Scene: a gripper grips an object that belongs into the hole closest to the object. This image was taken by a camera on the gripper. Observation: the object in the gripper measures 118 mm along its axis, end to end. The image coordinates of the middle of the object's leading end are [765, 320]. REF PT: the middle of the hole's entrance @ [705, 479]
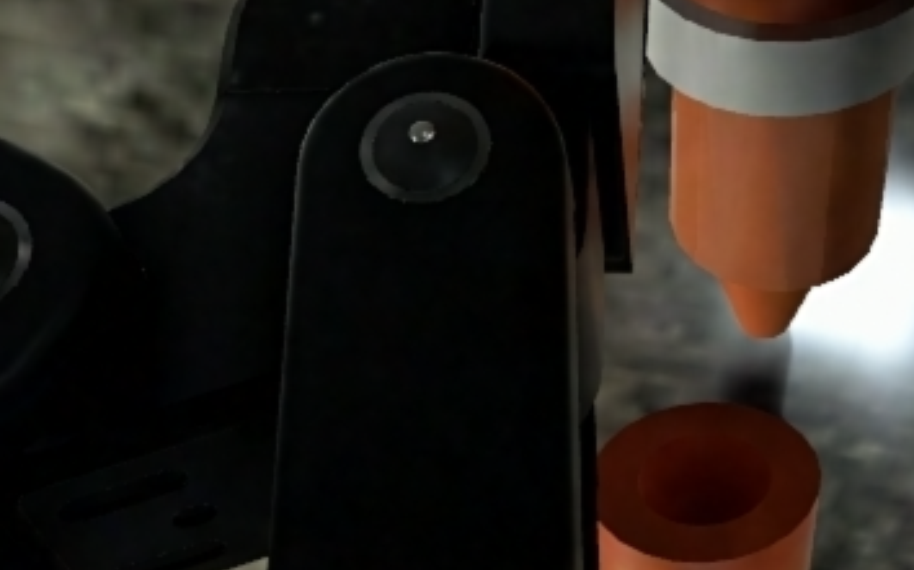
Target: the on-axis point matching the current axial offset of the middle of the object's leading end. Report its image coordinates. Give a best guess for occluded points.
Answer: [713, 339]

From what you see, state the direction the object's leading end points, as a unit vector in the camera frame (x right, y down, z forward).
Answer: [0.02, 0.73, 0.68]

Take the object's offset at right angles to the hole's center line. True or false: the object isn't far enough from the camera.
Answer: False

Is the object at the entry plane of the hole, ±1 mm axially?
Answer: no

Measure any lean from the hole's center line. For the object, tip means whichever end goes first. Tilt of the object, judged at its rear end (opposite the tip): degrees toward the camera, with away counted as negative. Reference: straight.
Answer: 8°

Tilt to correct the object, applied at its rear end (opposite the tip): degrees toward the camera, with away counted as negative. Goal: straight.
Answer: -8°

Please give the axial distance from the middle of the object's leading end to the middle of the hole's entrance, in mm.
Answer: 15.2

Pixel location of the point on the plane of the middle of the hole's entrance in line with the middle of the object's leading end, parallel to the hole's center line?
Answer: [754, 459]

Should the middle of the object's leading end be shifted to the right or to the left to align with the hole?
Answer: left

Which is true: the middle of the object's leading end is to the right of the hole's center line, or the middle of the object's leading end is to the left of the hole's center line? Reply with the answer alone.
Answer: right

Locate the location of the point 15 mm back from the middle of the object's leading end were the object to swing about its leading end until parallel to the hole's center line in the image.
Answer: [777, 164]

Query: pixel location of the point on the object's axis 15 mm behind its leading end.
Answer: [776, 182]
